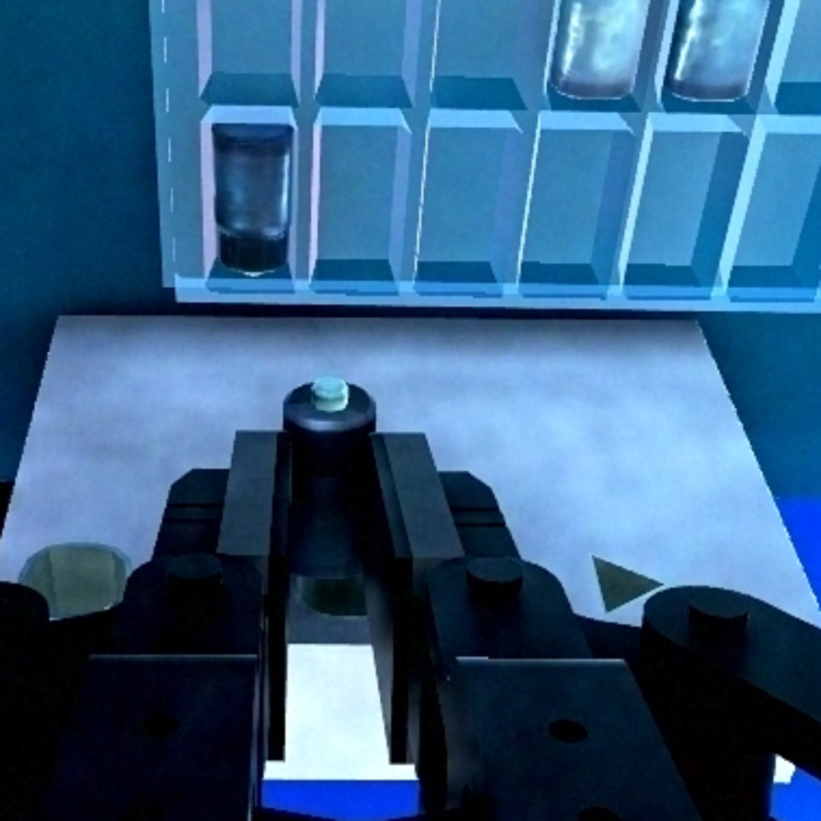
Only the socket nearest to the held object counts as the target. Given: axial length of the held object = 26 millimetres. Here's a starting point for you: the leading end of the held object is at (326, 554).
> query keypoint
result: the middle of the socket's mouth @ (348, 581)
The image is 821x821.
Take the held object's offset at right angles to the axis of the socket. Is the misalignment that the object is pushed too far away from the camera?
No
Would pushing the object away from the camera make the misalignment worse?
No
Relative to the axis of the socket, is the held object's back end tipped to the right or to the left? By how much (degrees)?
0 deg
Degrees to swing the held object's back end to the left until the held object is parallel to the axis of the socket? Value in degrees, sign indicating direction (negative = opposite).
0
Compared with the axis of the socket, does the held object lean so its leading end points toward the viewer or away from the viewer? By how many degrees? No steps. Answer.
toward, 6 deg
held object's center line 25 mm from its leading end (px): (329, 394)
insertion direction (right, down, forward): [-0.01, 0.82, 0.57]
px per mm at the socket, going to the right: 7.5
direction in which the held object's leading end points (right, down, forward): [-0.01, 0.87, 0.49]
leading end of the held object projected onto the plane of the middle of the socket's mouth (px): (324, 590)
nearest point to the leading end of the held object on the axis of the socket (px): (349, 546)
